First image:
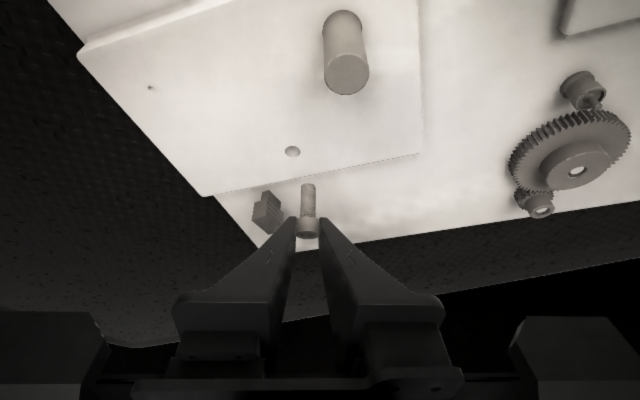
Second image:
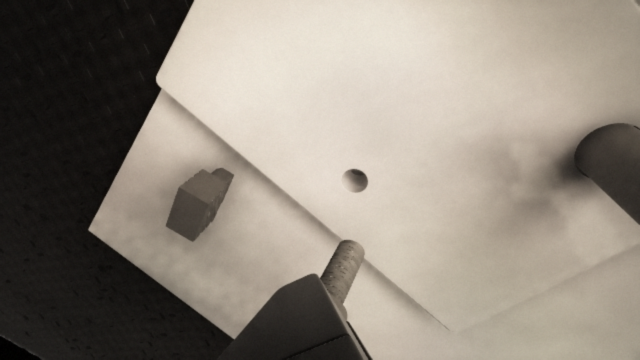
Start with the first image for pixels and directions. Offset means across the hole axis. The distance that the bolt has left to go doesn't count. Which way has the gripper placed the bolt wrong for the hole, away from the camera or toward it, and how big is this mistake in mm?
Away from the camera, 1.9 mm.

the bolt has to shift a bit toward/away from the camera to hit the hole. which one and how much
toward, 1.9 mm

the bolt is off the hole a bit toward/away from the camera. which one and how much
away, 1.9 mm

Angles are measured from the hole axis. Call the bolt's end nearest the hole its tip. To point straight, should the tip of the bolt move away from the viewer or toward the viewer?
away

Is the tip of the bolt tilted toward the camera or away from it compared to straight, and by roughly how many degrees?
Toward the camera, 13°

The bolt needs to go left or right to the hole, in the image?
Left

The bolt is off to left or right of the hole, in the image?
Right

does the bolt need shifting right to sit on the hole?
no
